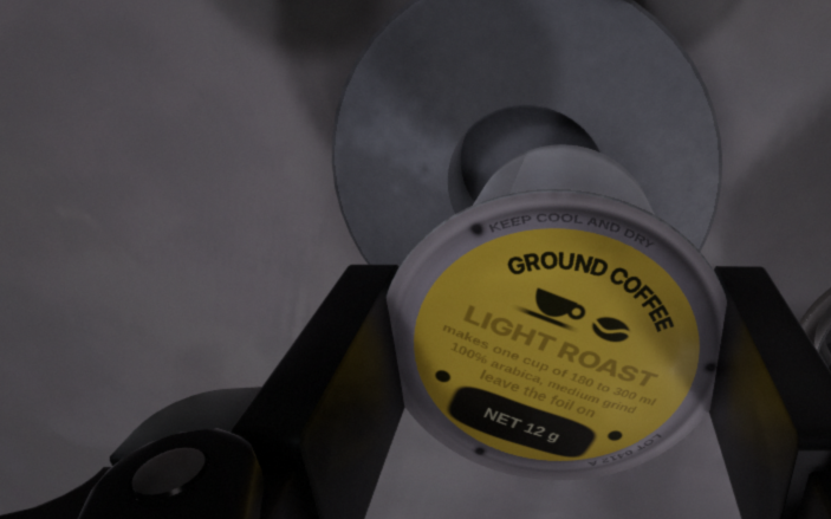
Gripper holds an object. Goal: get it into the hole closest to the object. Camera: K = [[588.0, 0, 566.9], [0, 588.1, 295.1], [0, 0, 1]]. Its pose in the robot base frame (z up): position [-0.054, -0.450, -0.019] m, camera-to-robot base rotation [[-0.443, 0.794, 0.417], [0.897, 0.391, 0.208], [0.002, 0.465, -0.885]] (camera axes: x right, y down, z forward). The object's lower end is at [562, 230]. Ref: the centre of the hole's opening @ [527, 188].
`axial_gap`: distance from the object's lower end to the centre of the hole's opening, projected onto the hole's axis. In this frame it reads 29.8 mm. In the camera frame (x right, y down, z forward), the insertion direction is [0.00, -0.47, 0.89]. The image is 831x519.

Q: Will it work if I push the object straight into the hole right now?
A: Not yet. Swing the object's back end 2.8 degrees nearer to the camera, pivoting on its leading end. Shift the object 9.0 mm to the left and 1.2 mm further from the camera. Then guide it straight in.

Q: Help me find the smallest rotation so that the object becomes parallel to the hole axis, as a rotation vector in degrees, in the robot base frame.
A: [0, -3, 0]

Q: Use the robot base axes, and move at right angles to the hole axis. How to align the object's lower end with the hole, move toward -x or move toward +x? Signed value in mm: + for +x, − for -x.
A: 4.1

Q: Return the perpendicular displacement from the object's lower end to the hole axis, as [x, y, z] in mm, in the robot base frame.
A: [4.1, -8.0, 0.0]

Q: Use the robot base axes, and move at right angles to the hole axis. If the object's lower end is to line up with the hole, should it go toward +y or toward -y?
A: -y

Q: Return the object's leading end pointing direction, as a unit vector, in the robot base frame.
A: [-0.05, -0.01, -1.00]

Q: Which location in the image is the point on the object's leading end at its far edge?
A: [553, 305]

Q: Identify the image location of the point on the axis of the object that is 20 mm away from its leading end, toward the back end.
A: [560, 276]

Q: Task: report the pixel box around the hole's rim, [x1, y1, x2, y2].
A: [447, 105, 607, 260]

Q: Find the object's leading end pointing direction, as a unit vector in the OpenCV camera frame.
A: [0.01, -0.51, 0.86]

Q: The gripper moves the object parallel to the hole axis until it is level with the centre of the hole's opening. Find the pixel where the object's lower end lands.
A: [563, 187]
